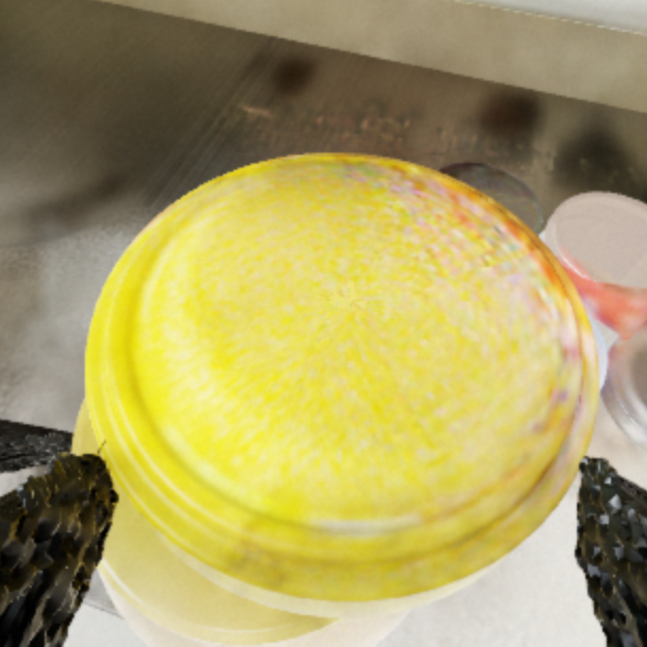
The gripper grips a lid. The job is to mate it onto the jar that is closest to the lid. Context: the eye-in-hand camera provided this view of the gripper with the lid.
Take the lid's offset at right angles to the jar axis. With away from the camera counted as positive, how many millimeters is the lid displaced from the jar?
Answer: 4.8 mm
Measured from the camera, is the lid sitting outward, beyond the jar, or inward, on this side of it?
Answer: Outward
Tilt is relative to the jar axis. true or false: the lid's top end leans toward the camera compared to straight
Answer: false
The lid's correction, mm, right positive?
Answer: -25.6 mm
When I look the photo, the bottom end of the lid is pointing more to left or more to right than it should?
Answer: left
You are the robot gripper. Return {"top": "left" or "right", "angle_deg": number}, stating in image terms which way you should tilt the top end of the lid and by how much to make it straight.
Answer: {"top": "left", "angle_deg": 3}
